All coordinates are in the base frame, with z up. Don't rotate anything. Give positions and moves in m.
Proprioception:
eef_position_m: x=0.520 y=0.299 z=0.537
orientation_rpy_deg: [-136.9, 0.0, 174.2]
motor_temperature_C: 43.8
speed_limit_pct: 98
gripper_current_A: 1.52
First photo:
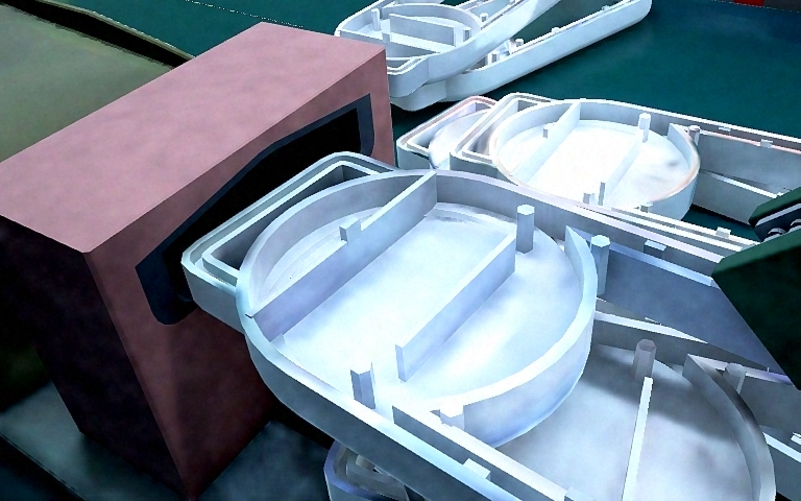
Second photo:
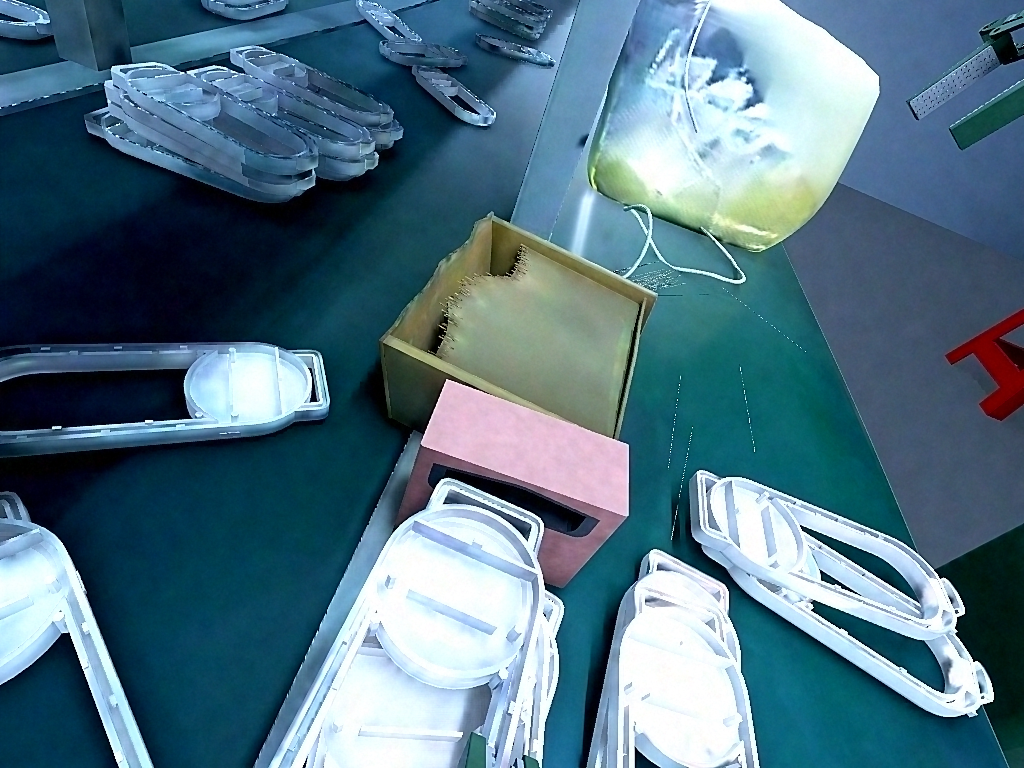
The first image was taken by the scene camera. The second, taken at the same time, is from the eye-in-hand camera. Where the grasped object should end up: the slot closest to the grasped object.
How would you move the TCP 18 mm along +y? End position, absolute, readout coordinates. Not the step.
x=0.520 y=0.317 z=0.537

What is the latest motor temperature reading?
43.8 C
